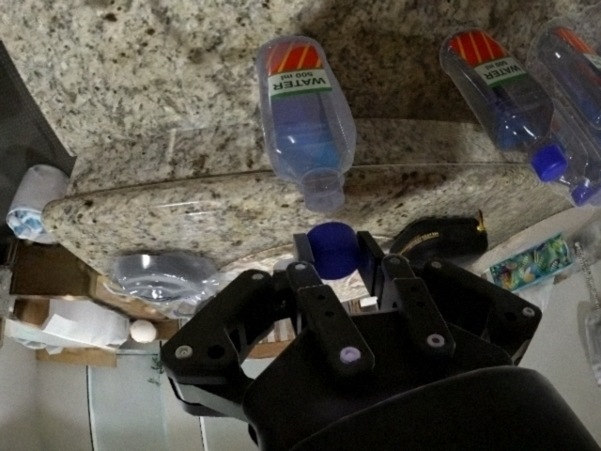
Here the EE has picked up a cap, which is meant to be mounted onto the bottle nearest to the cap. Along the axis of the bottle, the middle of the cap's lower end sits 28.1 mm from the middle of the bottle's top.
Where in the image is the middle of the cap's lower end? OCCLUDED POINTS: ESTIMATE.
[329, 241]

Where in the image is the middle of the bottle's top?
[325, 202]

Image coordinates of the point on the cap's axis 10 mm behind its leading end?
[332, 254]

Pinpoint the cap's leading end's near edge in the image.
[325, 222]

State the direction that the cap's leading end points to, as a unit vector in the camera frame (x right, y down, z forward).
[-0.08, -0.66, 0.75]

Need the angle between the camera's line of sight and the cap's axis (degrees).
45.4

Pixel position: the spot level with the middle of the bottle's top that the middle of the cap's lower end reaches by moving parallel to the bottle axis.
[321, 200]

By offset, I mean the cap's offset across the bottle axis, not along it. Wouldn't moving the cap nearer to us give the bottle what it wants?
No

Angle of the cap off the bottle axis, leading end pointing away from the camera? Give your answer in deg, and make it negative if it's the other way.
21.2
